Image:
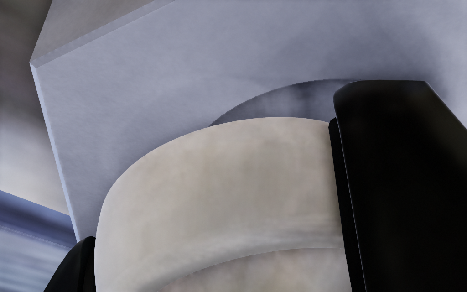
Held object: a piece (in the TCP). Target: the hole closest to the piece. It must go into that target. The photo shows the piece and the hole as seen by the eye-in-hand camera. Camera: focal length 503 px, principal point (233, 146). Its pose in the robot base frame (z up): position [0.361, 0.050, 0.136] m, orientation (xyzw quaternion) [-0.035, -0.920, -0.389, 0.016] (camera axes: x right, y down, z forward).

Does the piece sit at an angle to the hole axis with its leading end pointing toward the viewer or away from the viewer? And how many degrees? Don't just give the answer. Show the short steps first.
Leading end at (245, 204)
10 mm back along its center line: (258, 267)
If it were straight, that would be at (251, 264)
The difference has a component of 5.5 px away from the viewer
At about 3.96 px/mm, that's 5.5 / 3.96 = 1.4 mm
Its rear end leans asin(1.4 / 10) = 8° that way, so its leading end points toward the viewer
So: toward, 8°
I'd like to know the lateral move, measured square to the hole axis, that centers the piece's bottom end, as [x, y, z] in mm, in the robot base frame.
[-11.4, 4.3, 0.0]
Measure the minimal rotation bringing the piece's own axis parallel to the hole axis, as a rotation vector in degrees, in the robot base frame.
[7, 5, 0]
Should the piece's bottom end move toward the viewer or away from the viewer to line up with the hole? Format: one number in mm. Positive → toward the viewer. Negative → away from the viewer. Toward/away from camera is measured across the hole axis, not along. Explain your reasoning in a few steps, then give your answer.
Leading end at (245, 204), hole at (314, 187)
Gap along the axis ≈ 5.5 mm
Pushed straight in, it lands at (243, 175)
Its miss has a component of 22.5 px toward the viewer
Scale that way ≈ 4.06 px/mm
Offset = 22.5 / 4.06 = 5.5 mm
So: -5.5
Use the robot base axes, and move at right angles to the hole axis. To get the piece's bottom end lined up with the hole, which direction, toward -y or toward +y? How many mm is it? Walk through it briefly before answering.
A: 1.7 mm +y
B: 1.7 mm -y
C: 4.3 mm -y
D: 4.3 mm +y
Move to the right ≈ 10.8 mm, along [-0.99, -0.11, 0.00]
Move away from the viewer ≈ 5.5 mm, along [-0.11, 0.99, 0.00]
y: 10.8 × -0.11 + 5.5 × 0.99 = 4.3 mm
So: D
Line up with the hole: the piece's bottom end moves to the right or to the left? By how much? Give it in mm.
right, 10.8 mm
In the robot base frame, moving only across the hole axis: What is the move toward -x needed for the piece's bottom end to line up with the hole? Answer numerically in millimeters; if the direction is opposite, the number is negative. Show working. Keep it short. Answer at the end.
Move to the right ≈ 10.8 mm, along [-0.99, -0.11, 0.00]
Move away from the viewer ≈ 5.5 mm, along [-0.11, 0.99, 0.00]
x: 10.8 × -0.99 + 5.5 × -0.11 = -11.3 mm
So: 11.3
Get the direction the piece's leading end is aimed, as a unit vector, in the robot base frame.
[0.09, -0.13, -0.99]
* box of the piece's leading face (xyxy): [100, 110, 384, 265]
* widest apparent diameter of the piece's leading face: 287 px
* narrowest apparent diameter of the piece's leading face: 147 px
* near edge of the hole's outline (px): (306, 81)
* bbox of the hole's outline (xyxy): [177, 78, 455, 260]
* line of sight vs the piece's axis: 60°
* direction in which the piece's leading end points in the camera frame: [-0.15, -0.79, 0.59]
